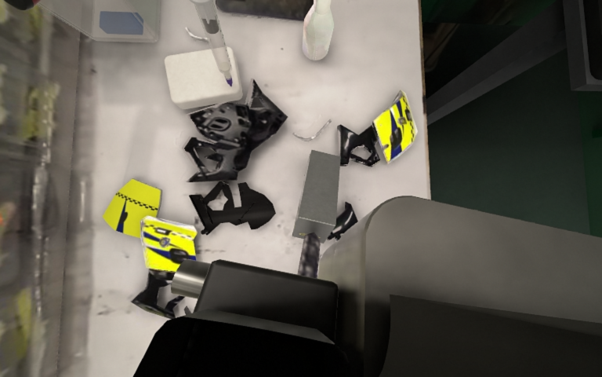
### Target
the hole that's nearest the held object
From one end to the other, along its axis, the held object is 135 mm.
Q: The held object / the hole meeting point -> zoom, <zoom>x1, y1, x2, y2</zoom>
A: <zoom>250, 200, 350, 300</zoom>
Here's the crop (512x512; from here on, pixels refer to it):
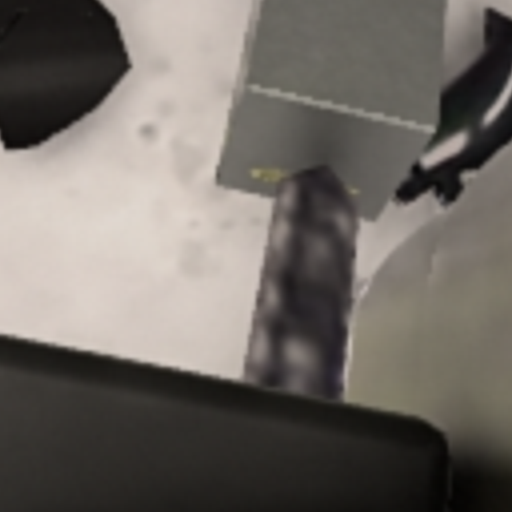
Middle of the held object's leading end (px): [319, 163]
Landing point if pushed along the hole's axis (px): [319, 163]
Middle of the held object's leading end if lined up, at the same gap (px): [304, 182]
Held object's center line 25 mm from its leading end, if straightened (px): [292, 352]
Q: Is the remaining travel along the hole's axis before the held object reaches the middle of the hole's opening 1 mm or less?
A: Yes
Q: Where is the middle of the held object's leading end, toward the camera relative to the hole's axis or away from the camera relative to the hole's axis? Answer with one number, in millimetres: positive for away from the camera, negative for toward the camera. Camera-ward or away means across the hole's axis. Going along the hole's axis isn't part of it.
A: -7
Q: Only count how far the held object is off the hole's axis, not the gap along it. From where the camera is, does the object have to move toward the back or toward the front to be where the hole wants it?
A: back
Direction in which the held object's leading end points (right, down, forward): [0.15, -0.83, 0.54]
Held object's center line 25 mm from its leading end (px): [294, 356]
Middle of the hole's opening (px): [304, 181]
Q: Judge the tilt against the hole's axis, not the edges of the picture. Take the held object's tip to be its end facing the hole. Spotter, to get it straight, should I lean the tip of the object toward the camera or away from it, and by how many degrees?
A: Away from the camera, 4°
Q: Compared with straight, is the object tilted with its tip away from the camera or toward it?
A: It's tilted with its tip toward the camera.
